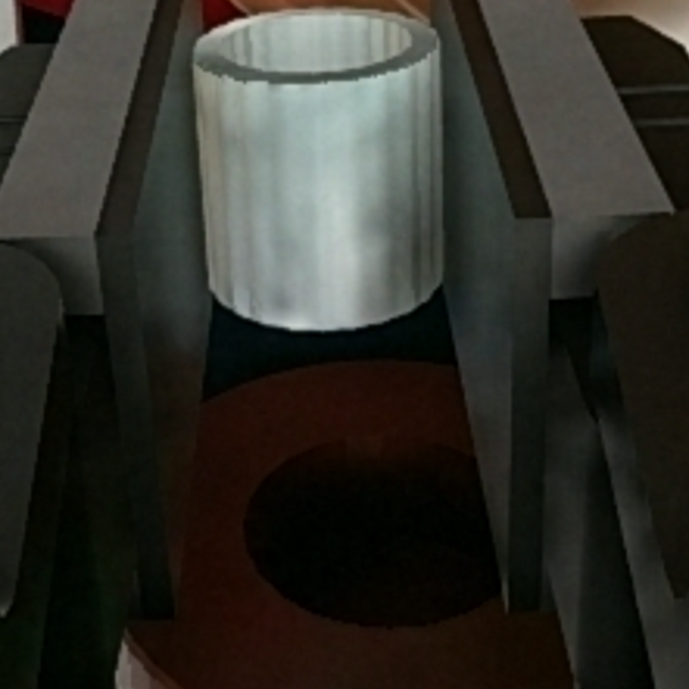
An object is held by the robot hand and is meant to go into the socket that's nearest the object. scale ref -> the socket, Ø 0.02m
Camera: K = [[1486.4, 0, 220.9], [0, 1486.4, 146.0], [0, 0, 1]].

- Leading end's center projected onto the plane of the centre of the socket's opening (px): (332, 505)
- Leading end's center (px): (325, 279)

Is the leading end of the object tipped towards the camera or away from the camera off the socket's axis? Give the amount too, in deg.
Towards, 5 degrees

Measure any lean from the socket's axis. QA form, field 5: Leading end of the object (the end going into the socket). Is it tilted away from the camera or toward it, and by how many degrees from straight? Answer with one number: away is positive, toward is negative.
-5°
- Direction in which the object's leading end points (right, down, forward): [0.06, 0.93, 0.36]
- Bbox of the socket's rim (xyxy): [242, 434, 529, 628]
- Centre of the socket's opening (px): (384, 523)

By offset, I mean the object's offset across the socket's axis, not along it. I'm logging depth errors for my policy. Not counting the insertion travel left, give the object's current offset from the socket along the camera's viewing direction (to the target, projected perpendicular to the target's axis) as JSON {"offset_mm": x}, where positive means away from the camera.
{"offset_mm": 1.8}
